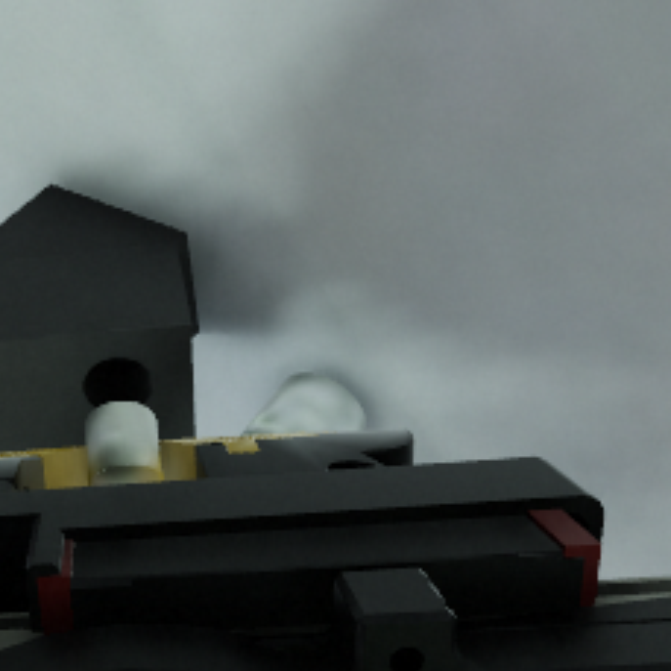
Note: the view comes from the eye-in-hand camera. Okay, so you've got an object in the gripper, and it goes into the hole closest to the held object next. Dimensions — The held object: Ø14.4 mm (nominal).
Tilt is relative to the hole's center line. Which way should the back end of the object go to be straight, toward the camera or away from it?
Toward the camera, by 14°.
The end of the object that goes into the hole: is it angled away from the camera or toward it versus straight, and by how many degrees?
Toward the camera, 14°
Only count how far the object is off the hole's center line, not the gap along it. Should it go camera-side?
No.
